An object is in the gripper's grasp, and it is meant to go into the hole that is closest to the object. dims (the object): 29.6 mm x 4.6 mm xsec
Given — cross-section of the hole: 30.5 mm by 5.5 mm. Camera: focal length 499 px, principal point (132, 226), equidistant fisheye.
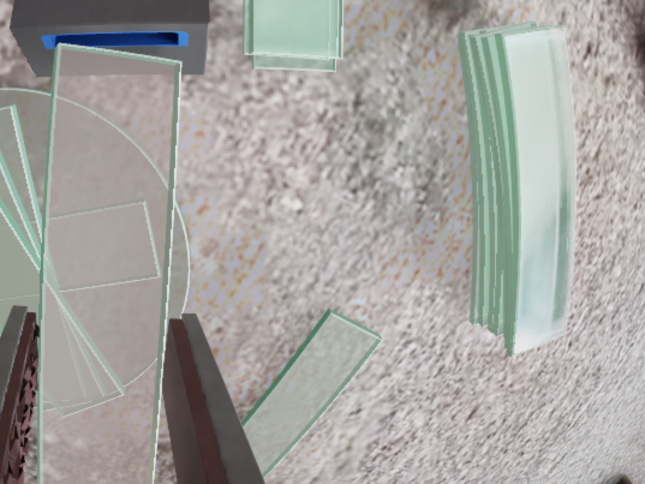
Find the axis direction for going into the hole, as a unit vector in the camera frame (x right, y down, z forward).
[0.04, -0.98, 0.20]
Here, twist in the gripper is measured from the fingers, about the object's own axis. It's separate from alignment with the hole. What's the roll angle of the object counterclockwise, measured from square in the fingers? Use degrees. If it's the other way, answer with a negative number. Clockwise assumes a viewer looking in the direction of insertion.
-14.6
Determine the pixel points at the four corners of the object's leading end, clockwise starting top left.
(58, 42), (182, 60), (174, 65), (55, 48)
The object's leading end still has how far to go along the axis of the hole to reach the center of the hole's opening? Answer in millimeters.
5.1 mm
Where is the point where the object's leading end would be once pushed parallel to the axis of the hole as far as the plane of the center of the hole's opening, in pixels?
(120, 35)
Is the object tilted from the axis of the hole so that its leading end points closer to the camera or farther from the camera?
closer
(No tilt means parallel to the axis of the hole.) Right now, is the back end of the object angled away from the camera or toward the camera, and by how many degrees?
Away from the camera, 13.7 degrees
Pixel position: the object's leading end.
(119, 53)
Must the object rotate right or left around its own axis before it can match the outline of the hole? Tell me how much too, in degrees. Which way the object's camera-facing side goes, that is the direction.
left, 24.4°
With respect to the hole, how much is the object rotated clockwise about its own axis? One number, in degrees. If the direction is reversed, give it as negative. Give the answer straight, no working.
24.4
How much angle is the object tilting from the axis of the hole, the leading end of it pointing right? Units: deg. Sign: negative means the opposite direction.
0.5
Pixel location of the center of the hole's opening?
(114, 39)
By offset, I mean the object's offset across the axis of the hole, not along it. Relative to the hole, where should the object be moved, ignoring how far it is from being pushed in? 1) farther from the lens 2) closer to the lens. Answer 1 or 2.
1
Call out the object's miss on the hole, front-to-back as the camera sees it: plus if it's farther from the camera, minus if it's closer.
-1.9 mm
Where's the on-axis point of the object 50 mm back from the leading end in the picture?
(106, 271)
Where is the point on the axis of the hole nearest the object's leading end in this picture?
(113, 57)
